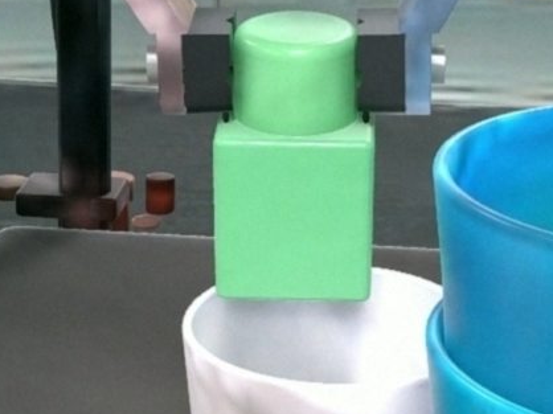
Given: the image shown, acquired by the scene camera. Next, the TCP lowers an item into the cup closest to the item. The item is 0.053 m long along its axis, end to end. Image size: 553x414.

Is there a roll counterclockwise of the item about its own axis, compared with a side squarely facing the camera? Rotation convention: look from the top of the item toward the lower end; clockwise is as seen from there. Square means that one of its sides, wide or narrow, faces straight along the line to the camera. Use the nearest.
No
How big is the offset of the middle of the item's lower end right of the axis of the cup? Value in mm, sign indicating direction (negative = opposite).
-8.5
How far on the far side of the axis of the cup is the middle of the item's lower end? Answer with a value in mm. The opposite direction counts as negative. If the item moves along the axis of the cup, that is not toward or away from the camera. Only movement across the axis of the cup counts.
9.8
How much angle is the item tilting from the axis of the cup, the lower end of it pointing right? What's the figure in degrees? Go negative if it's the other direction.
1
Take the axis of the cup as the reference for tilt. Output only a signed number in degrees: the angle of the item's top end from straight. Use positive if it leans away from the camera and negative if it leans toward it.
-4
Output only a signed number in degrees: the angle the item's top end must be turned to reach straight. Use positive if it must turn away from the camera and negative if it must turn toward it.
4
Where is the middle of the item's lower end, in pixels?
(295, 268)
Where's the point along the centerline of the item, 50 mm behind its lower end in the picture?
(296, 41)
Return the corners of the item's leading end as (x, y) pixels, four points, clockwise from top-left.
(226, 235), (370, 238), (370, 304), (215, 301)
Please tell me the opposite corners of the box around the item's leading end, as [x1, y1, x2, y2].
[215, 235, 370, 304]
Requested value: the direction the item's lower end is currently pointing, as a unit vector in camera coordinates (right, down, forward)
[-0.01, 0.89, 0.46]
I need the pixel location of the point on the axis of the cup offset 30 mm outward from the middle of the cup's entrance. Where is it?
(339, 186)
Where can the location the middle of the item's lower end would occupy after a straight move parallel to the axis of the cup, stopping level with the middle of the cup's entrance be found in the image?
(295, 304)
